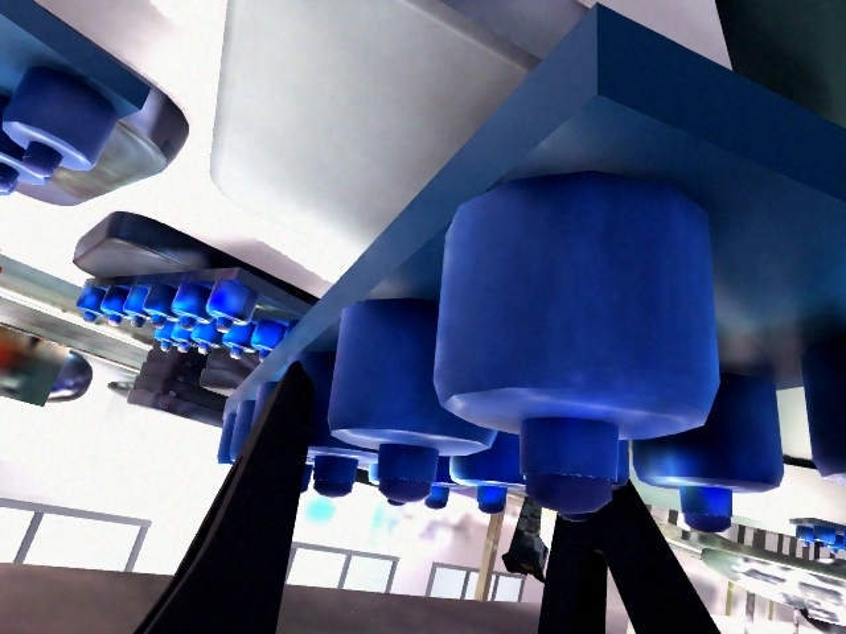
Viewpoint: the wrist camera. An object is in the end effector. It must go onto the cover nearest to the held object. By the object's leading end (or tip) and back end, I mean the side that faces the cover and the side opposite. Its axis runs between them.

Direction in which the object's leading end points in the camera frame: [0.09, -0.95, 0.31]

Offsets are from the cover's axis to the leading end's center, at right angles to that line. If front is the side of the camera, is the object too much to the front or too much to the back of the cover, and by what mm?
Too much to the front, 19.9 mm.

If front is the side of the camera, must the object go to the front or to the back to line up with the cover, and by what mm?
To the back, 19.9 mm.
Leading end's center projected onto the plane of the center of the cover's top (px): (487, 179)

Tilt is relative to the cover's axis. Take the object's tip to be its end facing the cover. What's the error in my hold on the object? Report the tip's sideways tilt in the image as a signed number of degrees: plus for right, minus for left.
-10°

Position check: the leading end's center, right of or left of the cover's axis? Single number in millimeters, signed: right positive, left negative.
+8.3

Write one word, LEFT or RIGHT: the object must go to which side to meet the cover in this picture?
LEFT

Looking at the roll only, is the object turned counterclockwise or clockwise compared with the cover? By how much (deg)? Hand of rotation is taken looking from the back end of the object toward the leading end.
1° clockwise
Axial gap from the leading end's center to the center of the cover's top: 44.3 mm

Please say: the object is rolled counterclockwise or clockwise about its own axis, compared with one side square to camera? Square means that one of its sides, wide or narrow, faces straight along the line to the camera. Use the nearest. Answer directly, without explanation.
Clockwise
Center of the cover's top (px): (442, 209)

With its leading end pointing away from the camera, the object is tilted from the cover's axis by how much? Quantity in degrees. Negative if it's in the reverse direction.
+2

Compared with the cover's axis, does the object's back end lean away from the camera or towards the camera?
Towards
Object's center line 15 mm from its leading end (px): (430, 446)
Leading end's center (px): (437, 370)
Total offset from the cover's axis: 21.5 mm
